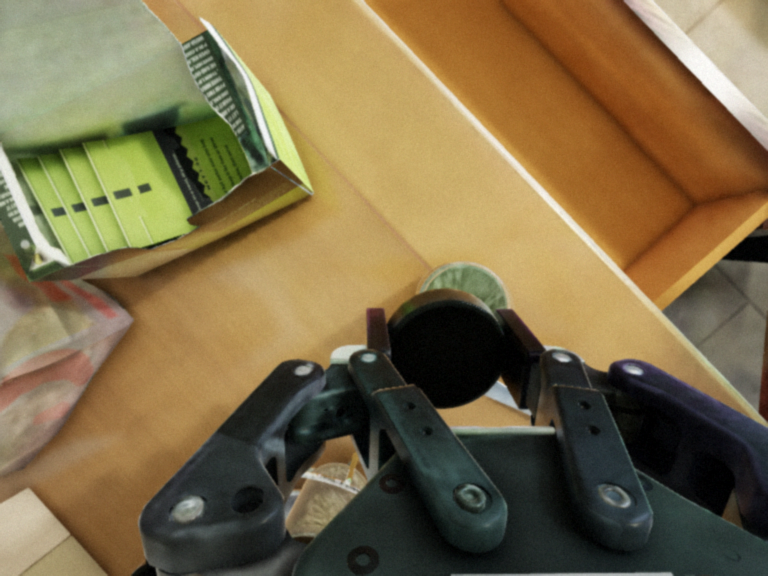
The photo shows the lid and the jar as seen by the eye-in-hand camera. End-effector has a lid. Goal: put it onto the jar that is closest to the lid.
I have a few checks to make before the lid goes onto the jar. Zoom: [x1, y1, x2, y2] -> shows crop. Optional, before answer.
[370, 180, 630, 440]
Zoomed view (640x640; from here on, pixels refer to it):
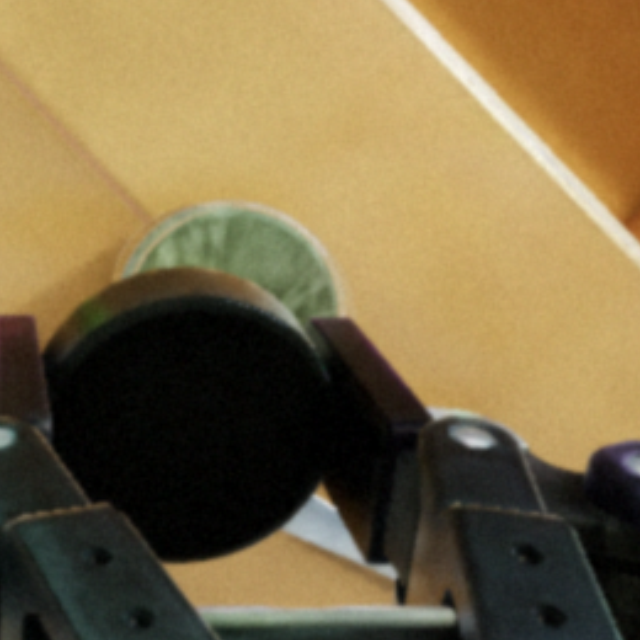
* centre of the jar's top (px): (232, 316)
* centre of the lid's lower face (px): (174, 399)
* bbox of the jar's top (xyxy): [130, 215, 334, 416]
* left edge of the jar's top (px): (130, 315)
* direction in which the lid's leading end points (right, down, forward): [-0.04, -0.36, 0.93]

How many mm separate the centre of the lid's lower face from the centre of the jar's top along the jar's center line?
Unclear from nearly end-on: about 12 to 33 mm. A side view would help.
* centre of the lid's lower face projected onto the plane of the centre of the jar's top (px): (164, 373)

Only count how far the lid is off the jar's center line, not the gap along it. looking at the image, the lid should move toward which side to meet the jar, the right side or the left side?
the right side

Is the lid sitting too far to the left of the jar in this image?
Yes

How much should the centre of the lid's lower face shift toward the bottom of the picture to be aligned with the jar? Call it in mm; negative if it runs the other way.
-10.7

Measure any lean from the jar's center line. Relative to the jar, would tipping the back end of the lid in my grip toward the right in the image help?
No

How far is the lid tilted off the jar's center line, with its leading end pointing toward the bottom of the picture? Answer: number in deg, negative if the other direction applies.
-18.9

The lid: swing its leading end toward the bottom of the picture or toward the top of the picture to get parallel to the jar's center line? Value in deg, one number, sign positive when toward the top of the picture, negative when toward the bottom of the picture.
-18.9
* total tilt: 19.8°
